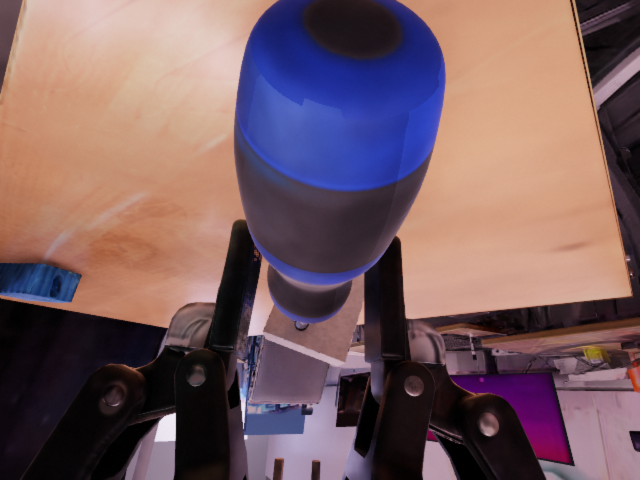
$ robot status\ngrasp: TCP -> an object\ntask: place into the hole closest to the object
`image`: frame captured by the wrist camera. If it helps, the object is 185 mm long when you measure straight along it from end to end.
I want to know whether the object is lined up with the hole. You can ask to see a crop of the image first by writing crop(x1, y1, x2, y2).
crop(260, 270, 360, 370)
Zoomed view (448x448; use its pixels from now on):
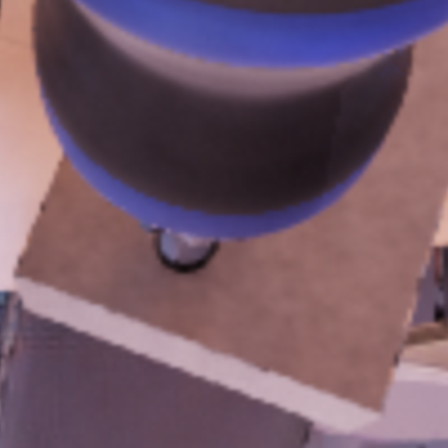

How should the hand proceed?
It's lined up and straight, so guide it straight in.
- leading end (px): (185, 236)
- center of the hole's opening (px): (186, 240)
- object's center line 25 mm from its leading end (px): (193, 193)
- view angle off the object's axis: 12 deg
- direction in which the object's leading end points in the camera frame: [-0.09, 0.44, 0.89]

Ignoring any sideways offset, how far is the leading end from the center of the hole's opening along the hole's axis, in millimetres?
Hard to tell from nearly end-on: probably 0 to 12 mm. A look from the side would help.
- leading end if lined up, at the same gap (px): (187, 239)
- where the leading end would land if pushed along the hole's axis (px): (185, 237)
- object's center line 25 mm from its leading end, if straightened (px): (194, 198)
